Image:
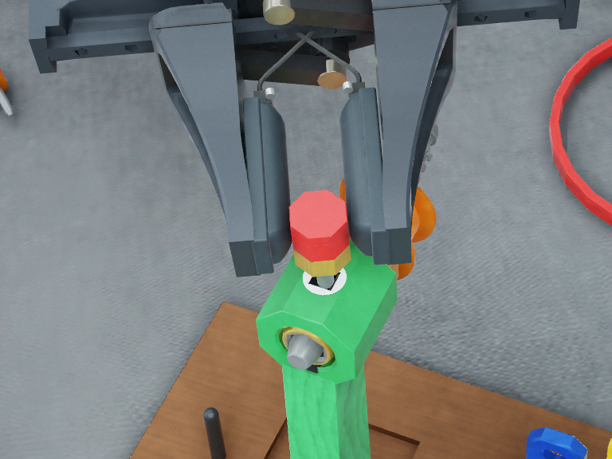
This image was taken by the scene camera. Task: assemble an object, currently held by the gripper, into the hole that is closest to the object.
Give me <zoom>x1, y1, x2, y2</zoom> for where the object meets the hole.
<zoom>250, 210, 390, 350</zoom>
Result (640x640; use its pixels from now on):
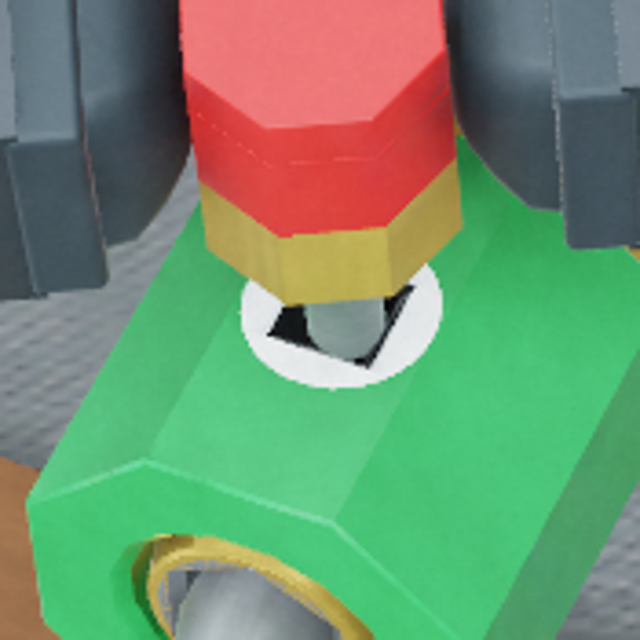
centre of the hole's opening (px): x=340, y=308
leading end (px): x=348, y=338
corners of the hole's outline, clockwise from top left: x=316, y=254, x=409, y=285, x=365, y=362, x=272, y=330
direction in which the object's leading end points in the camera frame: [0.07, 0.55, 0.83]
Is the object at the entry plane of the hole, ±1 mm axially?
yes
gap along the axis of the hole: 1 mm
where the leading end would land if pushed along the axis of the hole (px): x=348, y=344
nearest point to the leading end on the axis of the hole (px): x=340, y=302
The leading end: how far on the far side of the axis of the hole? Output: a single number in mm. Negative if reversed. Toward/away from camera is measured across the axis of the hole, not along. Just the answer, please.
-3
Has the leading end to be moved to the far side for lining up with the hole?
yes
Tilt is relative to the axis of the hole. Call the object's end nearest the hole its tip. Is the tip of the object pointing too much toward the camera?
No
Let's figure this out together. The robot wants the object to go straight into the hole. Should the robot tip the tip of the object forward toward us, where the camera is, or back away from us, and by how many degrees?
Forward toward us, 5.0 degrees.
